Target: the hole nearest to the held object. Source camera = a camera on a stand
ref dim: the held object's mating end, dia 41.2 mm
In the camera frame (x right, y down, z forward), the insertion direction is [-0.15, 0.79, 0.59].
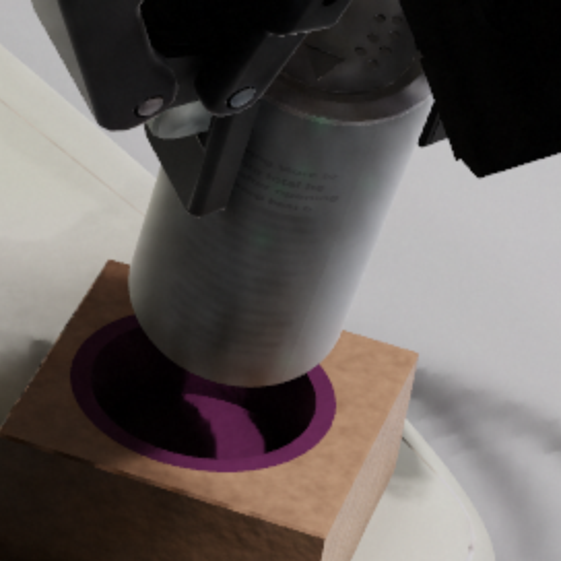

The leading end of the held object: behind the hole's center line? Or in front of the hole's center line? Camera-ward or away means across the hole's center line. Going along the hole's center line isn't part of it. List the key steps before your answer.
Leading end at [238, 292], hole at [203, 388]
Gap along the axis ≈ 27.1 mm
Pushed straight in, it lands at [218, 407]
Its miss has a component of 16.6 px toward the viewer
Scale that way ≈ 3.13 px/mm
Offset = 16.6 / 3.13 = 5.3 mm
So: In front
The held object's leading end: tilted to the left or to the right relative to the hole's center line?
Left
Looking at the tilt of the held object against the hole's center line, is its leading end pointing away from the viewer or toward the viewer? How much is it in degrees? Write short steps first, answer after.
If it were straight, the held object would be seen about 55° from end-on
It's seen about 34° from end-on
Its upper end leans 55 - 34 = 21° toward the viewer, so its leading end points away from the viewer
So: 21 deg away
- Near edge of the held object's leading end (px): [218, 383]
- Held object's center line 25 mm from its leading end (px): [263, 219]
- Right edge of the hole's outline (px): [315, 407]
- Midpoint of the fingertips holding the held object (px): [296, 139]
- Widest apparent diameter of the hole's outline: 228 px
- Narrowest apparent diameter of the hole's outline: 135 px
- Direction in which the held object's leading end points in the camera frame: [-0.20, 0.50, 0.84]
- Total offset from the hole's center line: 6.3 mm
